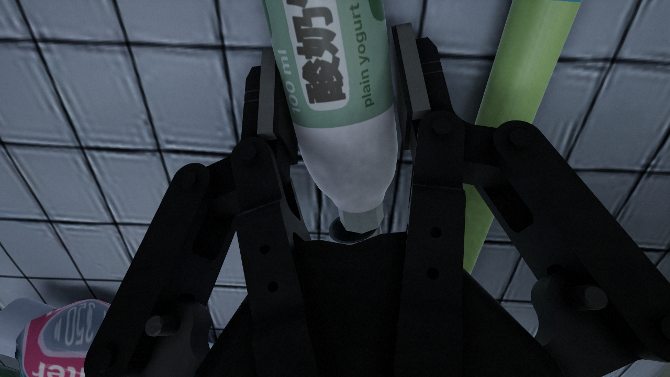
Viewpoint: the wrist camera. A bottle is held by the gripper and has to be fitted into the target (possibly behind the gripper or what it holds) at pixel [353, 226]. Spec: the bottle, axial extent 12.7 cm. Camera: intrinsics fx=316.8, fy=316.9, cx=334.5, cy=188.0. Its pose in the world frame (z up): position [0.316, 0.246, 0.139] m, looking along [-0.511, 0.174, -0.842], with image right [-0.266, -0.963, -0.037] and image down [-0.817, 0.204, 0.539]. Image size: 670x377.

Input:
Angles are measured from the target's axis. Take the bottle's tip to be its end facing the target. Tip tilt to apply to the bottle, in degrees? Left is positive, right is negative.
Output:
-5.0°
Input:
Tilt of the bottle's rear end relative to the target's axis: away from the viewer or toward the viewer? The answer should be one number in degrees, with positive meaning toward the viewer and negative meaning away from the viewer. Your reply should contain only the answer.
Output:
2.1
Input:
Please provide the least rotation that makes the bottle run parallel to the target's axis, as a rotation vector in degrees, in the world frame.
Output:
[0, 1, 5]
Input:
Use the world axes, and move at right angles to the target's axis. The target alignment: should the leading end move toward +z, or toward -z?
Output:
-z
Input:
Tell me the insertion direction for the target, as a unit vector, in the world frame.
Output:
[-1.00, 0.00, 0.01]
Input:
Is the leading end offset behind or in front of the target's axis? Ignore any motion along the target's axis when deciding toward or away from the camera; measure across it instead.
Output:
In front
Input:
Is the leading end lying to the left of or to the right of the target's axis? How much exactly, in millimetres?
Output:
4.8 mm right
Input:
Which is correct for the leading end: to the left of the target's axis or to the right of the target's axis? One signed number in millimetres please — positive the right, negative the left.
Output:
4.8
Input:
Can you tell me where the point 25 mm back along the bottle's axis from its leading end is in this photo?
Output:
(354, 173)
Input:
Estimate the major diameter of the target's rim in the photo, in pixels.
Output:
45
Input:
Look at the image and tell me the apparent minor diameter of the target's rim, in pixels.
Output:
28
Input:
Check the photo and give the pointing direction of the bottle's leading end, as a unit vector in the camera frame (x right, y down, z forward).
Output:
[0.18, 0.83, 0.54]
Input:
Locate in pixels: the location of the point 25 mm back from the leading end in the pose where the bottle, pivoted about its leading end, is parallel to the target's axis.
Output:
(348, 173)
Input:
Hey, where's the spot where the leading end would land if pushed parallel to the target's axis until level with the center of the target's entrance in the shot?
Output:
(364, 227)
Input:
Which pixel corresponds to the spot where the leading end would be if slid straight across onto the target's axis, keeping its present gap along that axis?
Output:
(350, 218)
